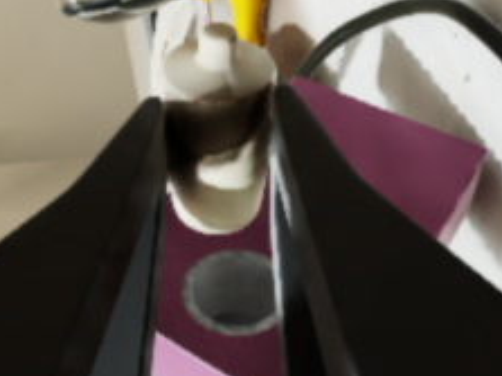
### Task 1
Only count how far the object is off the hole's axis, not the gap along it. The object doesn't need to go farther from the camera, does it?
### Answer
Yes, it does.

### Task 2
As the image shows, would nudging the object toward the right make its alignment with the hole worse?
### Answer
No

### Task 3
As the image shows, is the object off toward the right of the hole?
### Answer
No
